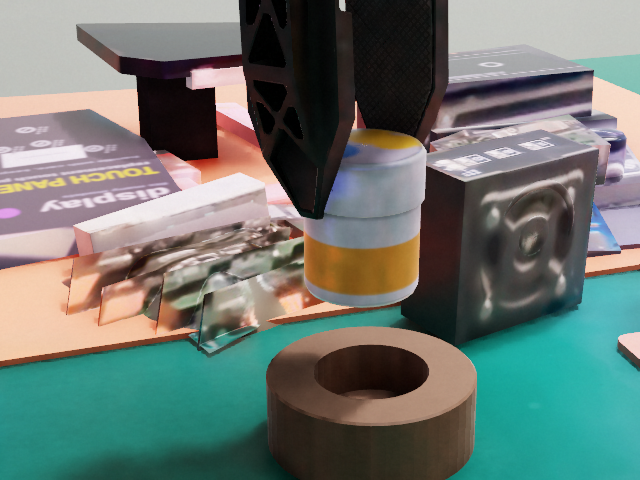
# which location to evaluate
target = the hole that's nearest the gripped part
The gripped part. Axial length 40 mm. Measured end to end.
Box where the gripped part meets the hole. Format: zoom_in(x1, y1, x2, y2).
zoom_in(150, 50, 510, 410)
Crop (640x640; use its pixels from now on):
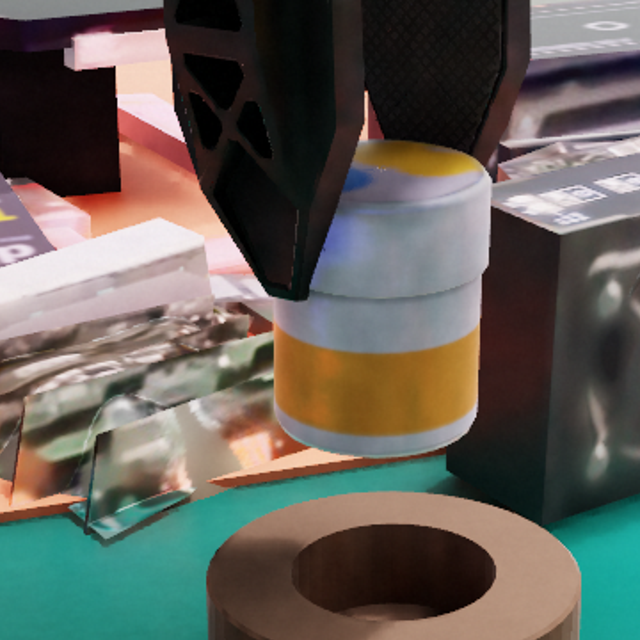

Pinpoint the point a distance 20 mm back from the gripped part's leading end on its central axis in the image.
[377, 293]

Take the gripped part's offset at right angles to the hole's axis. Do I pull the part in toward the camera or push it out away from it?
Pull it in toward the camera, 2.4 mm.

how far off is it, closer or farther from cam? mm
farther, 2.4 mm

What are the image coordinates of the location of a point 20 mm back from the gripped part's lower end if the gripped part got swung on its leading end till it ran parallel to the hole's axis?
[375, 293]

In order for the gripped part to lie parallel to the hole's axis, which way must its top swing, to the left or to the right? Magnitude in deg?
1° left

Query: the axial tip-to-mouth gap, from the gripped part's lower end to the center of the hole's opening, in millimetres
25.0

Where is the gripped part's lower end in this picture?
[375, 416]

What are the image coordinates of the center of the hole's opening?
[393, 570]

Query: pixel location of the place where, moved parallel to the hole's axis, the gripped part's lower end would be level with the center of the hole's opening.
[375, 562]
